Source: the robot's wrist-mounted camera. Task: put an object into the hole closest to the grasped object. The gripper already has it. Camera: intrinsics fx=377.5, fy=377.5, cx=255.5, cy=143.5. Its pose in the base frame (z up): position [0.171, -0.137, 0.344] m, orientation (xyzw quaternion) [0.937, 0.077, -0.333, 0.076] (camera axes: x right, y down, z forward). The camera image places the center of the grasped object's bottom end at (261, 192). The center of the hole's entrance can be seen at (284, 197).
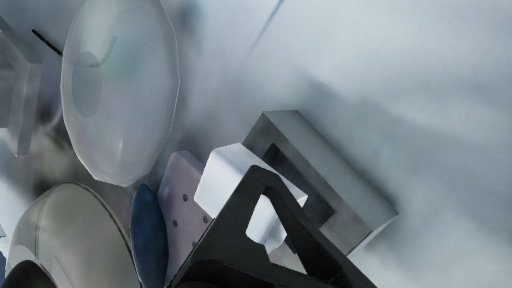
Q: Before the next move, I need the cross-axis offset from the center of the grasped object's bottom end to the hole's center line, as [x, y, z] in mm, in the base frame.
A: [11.6, -0.5, 0.0]
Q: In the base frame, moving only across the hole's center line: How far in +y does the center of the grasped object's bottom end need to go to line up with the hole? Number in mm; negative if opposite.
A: -0.5
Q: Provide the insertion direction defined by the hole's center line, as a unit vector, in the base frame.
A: [0.00, 0.00, -1.00]
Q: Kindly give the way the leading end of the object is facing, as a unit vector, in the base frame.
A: [-0.06, 0.07, -1.00]
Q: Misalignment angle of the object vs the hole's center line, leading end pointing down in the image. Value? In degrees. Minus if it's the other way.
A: -5
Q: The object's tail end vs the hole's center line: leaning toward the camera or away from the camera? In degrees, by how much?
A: Toward, 1°
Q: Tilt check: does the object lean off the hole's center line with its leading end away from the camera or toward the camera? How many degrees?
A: Away, 1°
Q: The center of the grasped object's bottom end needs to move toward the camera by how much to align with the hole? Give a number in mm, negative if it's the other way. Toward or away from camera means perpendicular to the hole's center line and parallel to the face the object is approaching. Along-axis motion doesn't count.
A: 9.8
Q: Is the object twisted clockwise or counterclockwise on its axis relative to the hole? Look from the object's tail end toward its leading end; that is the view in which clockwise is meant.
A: Counterclockwise
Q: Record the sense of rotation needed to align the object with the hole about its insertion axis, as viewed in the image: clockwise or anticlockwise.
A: clockwise
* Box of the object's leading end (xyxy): [220, 141, 309, 243]
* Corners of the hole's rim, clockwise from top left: (273, 141), (335, 211), (294, 254), (241, 186)
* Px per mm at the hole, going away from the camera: 1.6
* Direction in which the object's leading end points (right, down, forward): [0.60, -0.17, 0.78]
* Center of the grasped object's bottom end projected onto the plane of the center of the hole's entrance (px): (266, 190)
